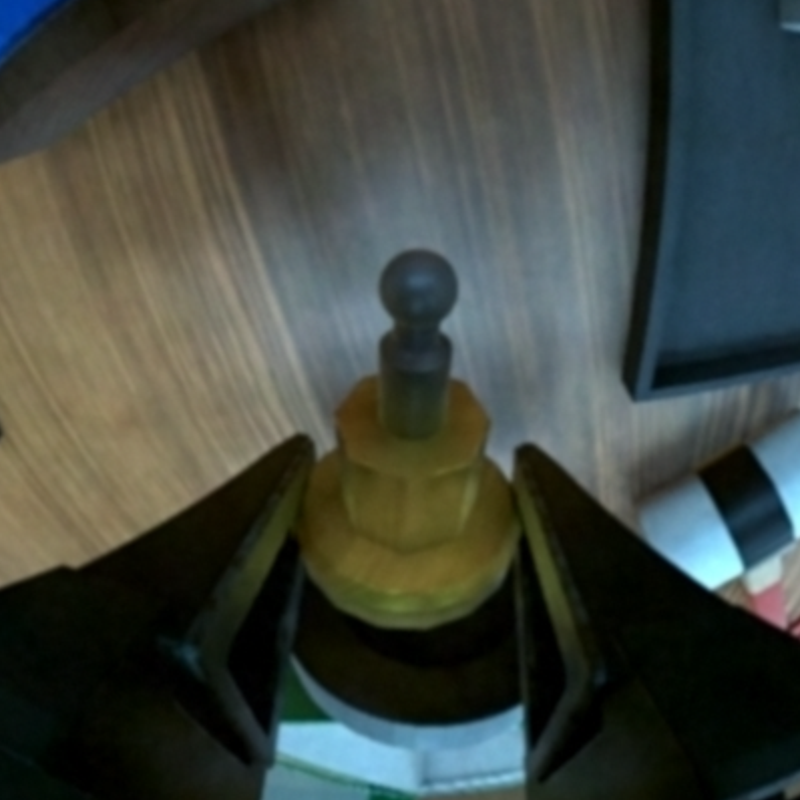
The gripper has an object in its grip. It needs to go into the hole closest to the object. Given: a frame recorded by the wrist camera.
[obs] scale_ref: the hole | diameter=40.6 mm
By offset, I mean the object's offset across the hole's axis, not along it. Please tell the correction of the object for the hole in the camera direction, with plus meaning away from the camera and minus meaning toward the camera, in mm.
+4.1 mm
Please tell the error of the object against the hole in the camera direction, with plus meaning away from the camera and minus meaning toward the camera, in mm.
-4.1 mm
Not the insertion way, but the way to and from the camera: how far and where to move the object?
4.1 mm farther from the camera
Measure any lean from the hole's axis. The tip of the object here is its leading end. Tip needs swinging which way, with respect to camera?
Toward the camera.
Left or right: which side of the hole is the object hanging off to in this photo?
left
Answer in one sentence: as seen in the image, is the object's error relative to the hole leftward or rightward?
Its error is leftward.
